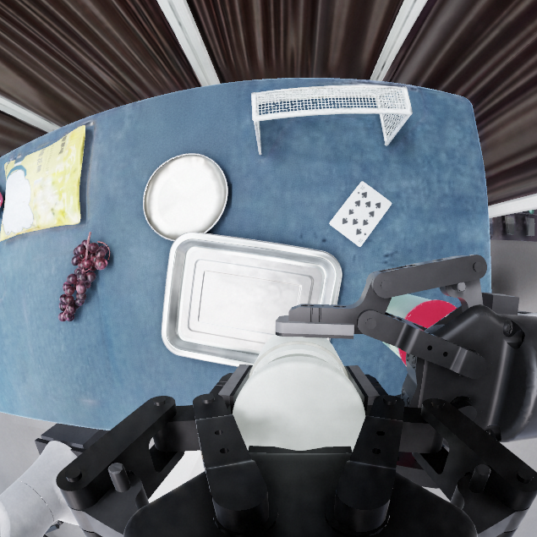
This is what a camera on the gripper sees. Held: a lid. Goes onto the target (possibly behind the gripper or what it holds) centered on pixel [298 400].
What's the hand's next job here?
Swing the lid's rear end 5° away from the viewer, pivoting on its leading end. Shift the lid 5.7 mm toward the viewer. Then guide it straight on.

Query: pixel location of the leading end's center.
[298, 417]

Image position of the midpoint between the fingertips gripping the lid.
[298, 385]

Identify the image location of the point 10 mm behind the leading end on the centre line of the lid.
[298, 427]

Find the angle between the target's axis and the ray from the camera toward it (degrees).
24

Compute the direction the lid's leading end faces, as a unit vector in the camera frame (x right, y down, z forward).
[-0.03, -0.10, 0.99]

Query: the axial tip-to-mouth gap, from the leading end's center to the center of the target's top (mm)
5.4

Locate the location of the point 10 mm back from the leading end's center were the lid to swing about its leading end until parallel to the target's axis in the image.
[298, 429]

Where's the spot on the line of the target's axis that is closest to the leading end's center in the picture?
[298, 405]

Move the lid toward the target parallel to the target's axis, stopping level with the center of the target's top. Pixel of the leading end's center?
[298, 411]
